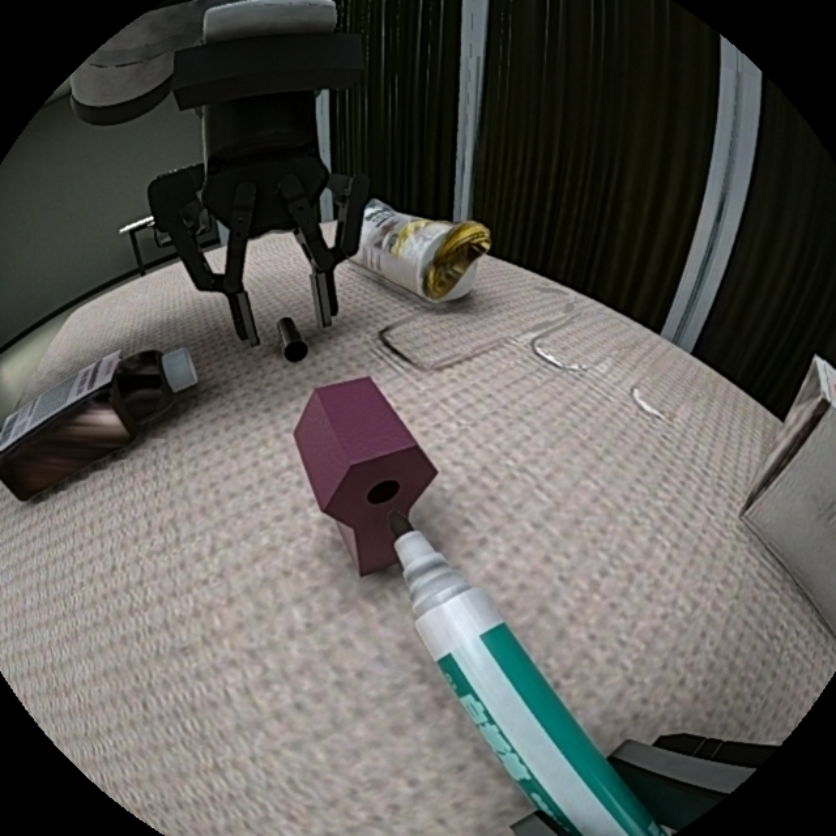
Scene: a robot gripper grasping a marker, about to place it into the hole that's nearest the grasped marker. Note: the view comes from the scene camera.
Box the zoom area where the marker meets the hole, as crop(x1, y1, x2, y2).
crop(320, 420, 520, 620)
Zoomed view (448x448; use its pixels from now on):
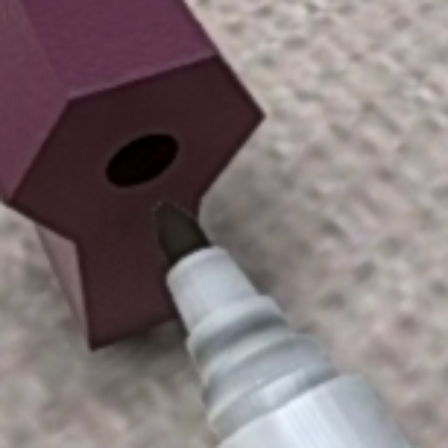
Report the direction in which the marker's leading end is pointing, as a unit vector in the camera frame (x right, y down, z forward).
[-0.46, -0.60, 0.65]
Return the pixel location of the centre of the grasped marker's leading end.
(162, 206)
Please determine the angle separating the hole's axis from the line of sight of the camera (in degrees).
58 degrees
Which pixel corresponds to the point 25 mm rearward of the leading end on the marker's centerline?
(278, 404)
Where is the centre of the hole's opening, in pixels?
(142, 161)
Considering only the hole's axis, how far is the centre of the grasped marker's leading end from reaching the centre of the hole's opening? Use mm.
5 mm
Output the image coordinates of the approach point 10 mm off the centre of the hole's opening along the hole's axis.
(183, 233)
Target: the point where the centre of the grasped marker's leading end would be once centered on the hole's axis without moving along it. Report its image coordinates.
(161, 194)
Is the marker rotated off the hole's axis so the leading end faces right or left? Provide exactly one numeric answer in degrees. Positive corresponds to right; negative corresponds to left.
0
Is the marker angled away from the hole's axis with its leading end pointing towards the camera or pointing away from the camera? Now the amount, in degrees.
Away, 1 degree
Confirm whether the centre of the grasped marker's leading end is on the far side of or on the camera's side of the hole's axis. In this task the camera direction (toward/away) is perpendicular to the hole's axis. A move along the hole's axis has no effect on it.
Far side
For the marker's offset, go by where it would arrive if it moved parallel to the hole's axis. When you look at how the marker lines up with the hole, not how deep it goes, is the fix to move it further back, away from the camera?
No
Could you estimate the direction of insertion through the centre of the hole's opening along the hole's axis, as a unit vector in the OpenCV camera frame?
[-0.47, -0.61, 0.64]
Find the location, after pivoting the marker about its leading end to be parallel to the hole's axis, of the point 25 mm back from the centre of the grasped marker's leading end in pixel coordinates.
(280, 404)
